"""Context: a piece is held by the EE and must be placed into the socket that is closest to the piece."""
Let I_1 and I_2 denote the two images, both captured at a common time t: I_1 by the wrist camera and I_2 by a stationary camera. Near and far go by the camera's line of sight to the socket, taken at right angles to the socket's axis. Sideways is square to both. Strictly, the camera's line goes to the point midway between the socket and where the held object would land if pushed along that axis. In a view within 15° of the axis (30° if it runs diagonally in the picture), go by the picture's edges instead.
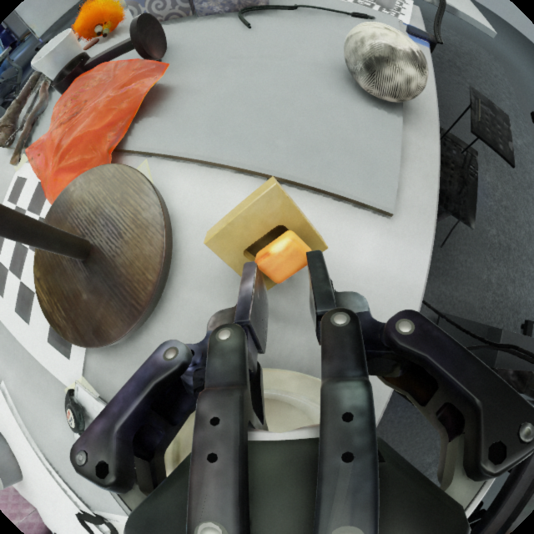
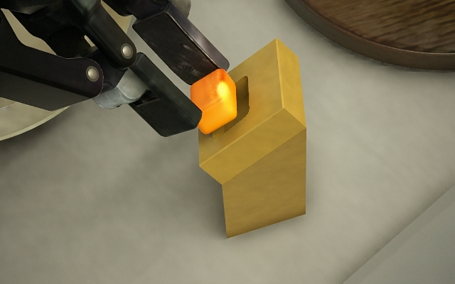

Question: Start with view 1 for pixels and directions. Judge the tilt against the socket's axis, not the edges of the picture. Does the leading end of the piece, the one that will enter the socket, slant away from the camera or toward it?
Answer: away

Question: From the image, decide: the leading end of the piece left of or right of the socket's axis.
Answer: Right

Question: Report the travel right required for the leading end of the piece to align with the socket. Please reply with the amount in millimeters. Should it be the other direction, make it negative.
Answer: -4.1

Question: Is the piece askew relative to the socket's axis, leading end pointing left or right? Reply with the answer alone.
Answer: Right

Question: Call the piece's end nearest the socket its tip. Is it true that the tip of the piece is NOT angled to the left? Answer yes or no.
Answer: yes
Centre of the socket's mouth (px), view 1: (274, 250)
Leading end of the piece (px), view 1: (283, 251)
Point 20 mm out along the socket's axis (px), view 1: (279, 273)
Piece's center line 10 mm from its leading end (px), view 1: (284, 259)
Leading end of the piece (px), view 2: (222, 111)
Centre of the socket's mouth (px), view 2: (230, 107)
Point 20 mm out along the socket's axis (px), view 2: (196, 78)
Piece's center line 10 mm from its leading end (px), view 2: (208, 95)
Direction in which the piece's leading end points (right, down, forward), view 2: [0.53, 0.62, 0.58]
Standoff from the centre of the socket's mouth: 3.1 mm
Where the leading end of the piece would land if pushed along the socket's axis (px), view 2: (227, 115)
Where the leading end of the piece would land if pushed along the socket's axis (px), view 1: (282, 248)

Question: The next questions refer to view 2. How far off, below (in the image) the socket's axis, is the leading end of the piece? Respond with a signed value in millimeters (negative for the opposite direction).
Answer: 3.3
